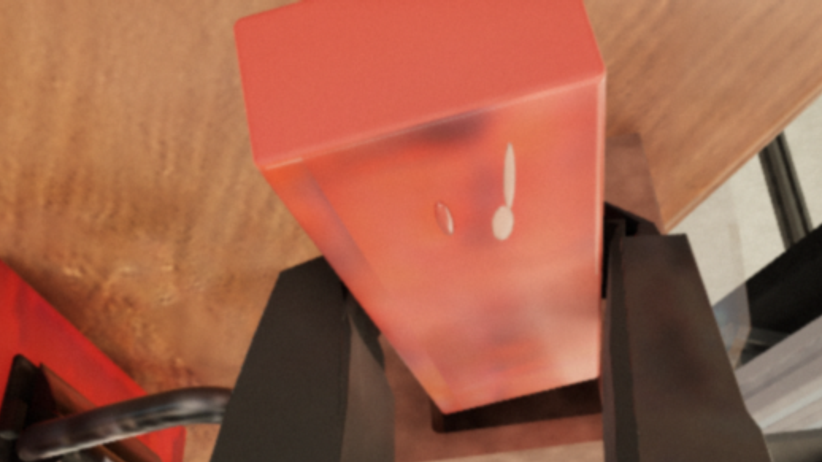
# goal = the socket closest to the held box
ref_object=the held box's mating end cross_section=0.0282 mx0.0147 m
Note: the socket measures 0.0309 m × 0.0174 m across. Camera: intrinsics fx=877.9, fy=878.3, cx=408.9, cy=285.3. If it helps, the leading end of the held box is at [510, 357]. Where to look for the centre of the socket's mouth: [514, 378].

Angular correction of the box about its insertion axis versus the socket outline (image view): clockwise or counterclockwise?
clockwise
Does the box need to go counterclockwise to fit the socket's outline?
No
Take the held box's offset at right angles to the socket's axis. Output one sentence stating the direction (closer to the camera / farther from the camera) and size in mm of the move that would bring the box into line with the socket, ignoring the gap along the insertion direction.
Move it 1.7 mm closer to the camera.
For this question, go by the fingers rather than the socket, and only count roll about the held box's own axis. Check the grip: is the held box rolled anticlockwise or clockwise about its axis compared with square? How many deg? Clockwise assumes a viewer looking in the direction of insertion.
anticlockwise, 9 degrees
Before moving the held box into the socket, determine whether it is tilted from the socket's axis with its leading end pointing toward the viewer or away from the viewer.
away
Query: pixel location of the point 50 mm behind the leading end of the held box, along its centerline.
[487, 251]
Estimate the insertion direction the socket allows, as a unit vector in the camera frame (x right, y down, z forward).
[0.19, 0.51, 0.84]
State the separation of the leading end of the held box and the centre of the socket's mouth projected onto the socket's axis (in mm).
4.6 mm
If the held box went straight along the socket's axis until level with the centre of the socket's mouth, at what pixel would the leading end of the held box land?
[513, 369]
